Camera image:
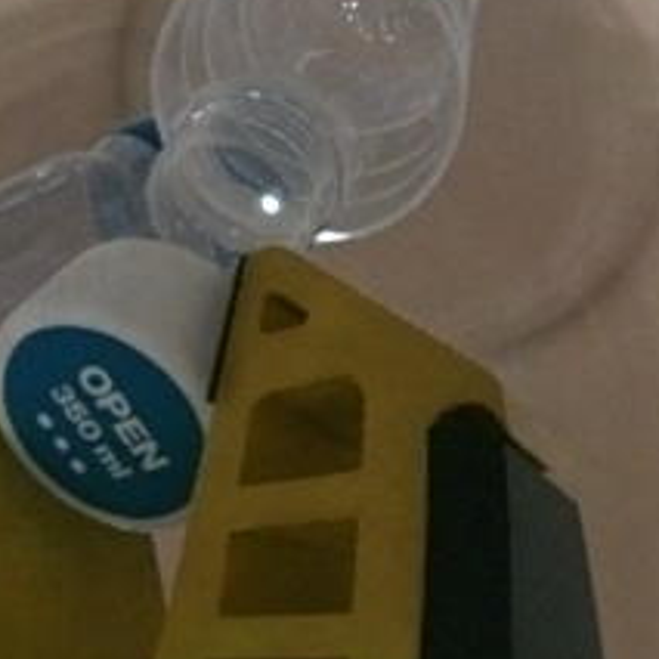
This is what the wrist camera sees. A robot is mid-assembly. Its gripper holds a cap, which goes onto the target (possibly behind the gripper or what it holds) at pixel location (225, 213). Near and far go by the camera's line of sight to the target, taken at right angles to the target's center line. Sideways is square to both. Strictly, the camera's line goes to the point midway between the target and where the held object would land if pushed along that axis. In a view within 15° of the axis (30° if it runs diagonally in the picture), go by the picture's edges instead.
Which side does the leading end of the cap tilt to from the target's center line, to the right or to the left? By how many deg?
6 degrees right
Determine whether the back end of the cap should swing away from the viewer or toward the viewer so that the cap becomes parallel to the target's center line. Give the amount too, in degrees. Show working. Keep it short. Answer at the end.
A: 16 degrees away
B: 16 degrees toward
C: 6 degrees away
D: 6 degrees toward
If it were straight, the cap would be seen about 47° from end-on
It's seen about 41° from end-on
Its back end leans 47 - 41 = 6° toward the viewer, so its leading end points away from the viewer
So: C
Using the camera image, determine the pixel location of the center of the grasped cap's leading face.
[160, 358]
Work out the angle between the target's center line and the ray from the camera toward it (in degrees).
36
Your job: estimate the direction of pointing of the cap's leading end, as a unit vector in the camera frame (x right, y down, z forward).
[0.40, -0.44, 0.80]
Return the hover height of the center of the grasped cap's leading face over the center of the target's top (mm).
30.8
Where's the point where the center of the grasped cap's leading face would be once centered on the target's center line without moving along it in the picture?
[139, 340]
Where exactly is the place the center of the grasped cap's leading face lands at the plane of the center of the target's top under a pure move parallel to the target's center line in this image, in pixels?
[241, 227]
